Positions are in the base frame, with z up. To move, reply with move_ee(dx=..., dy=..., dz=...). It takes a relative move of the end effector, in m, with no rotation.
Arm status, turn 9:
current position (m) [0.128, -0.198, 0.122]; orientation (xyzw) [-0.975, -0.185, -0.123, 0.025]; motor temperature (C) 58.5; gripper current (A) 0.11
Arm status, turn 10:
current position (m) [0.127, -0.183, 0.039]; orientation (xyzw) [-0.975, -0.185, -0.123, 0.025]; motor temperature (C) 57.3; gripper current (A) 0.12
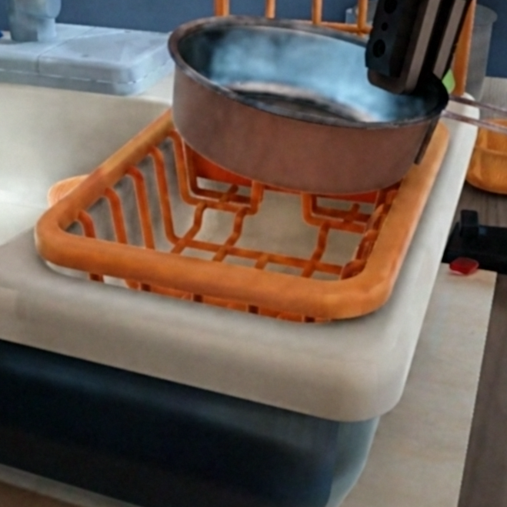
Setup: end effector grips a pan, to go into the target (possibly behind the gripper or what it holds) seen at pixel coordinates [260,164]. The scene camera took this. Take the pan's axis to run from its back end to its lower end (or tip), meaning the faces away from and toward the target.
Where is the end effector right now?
[0.127, -0.183, 0.039]

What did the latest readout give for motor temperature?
57.3 C

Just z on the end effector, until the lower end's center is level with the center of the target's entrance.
move_ee(dx=0.000, dy=0.000, dz=-0.010)

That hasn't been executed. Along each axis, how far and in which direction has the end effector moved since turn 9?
[-0.001, 0.015, -0.083]
